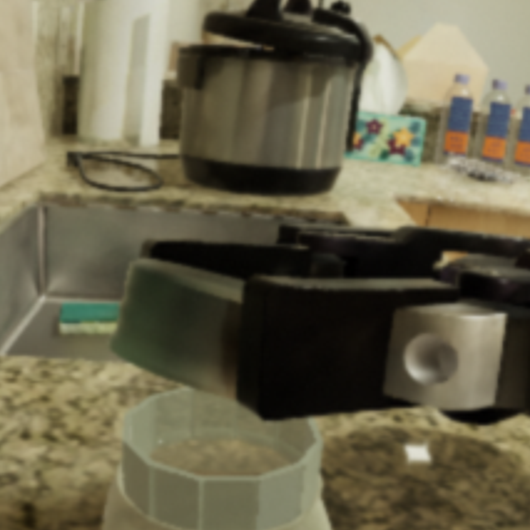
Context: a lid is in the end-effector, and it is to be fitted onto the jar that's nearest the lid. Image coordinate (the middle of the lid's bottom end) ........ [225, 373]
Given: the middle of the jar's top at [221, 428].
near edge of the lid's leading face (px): [230, 400]
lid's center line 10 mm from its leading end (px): [239, 321]
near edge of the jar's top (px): [219, 482]
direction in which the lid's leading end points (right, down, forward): [-0.28, 0.95, 0.13]
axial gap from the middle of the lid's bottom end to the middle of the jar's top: 11.7 mm
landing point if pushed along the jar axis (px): [222, 428]
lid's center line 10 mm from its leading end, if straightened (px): [228, 322]

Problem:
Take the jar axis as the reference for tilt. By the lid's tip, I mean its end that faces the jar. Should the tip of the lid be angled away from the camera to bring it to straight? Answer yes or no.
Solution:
yes

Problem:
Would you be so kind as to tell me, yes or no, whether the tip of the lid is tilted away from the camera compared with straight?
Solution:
No

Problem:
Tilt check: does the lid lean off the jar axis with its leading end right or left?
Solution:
left

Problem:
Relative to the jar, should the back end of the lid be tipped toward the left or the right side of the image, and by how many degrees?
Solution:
Toward the left side, 12 degrees
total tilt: 18°
